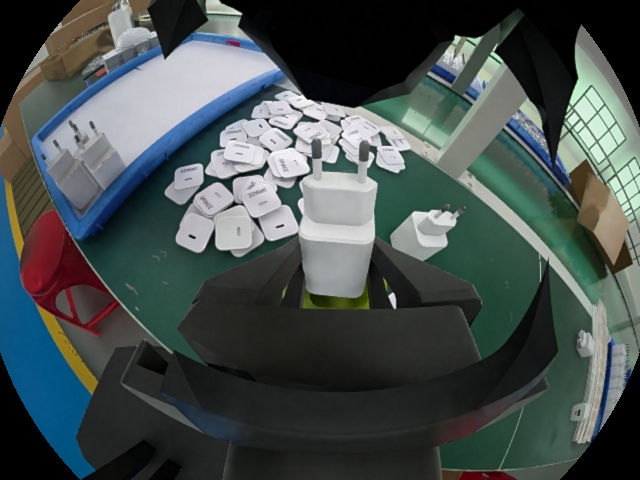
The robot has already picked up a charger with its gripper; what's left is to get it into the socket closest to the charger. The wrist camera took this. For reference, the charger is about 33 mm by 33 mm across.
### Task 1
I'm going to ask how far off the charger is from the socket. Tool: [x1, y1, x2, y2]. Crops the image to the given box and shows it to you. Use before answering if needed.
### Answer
[220, 70, 520, 370]
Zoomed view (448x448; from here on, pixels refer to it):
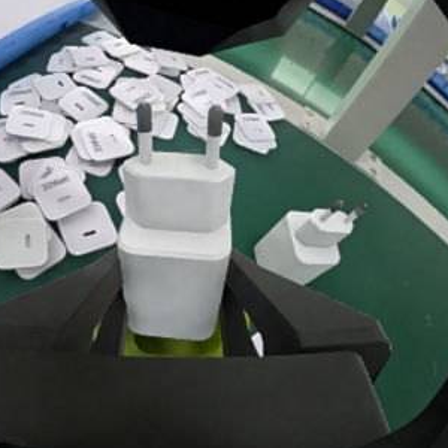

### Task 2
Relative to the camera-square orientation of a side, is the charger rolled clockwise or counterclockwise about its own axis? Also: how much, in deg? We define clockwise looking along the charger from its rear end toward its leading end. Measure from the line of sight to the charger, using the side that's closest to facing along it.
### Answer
4° clockwise

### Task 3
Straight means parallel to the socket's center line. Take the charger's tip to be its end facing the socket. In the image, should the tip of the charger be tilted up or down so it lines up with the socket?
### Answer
up

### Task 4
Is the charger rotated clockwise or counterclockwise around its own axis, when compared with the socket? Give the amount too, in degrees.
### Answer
9° clockwise

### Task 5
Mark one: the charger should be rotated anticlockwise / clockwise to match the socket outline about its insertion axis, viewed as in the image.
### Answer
anticlockwise

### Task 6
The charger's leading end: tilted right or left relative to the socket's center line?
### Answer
Right

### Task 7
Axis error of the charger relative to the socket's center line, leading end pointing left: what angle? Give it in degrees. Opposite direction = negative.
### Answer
-12

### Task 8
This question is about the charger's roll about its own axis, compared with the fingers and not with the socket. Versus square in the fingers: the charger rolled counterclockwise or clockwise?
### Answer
Clockwise
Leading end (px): [173, 303]
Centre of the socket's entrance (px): [178, 311]
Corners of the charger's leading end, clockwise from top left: [139, 269], [216, 275], [213, 342], [125, 333]
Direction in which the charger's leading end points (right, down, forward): [0.03, 0.71, 0.71]
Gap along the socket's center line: 12 mm
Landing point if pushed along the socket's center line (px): [166, 311]
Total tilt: 24°
